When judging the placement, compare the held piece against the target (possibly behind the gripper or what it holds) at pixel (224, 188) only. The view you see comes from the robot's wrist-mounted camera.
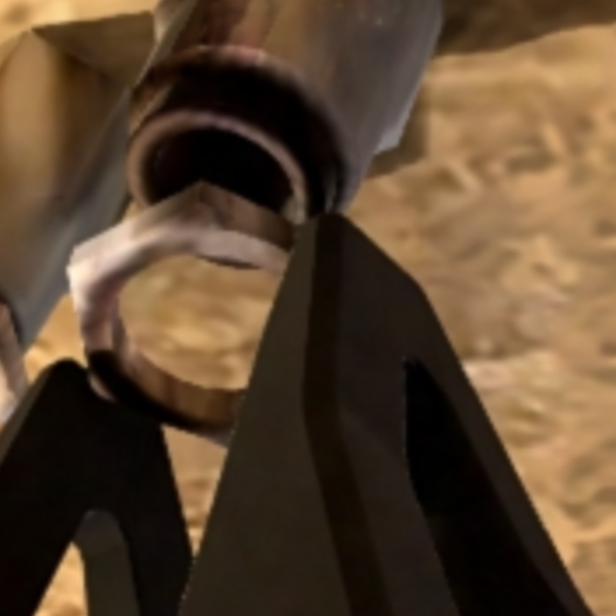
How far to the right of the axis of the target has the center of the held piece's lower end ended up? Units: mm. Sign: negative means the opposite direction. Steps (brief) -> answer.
Leading end at (219, 312), target at (224, 188)
Gap along the axis ≈ 16.5 mm
Pushed straight on, it lands at (269, 201)
Its miss has a component of 46.4 px right
Scale that way ≈ 10.04 px/mm
Offset = 46.4 / 10.04 = 4.6 mm
Answer: +4.6
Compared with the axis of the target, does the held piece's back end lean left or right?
right
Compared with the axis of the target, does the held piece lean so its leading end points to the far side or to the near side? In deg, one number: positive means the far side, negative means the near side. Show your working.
Leading end at (219, 312)
10 mm back along its center line: (204, 382)
If it were straight, that would be at (186, 387)
The difference has a component of 10.4 px to the near side
At about 7.29 px/mm, that's 10.4 / 7.29 = 1.4 mm
Its back end leans asin(1.4 / 10) = 8° that way, so its leading end points to the far side
Answer: +8
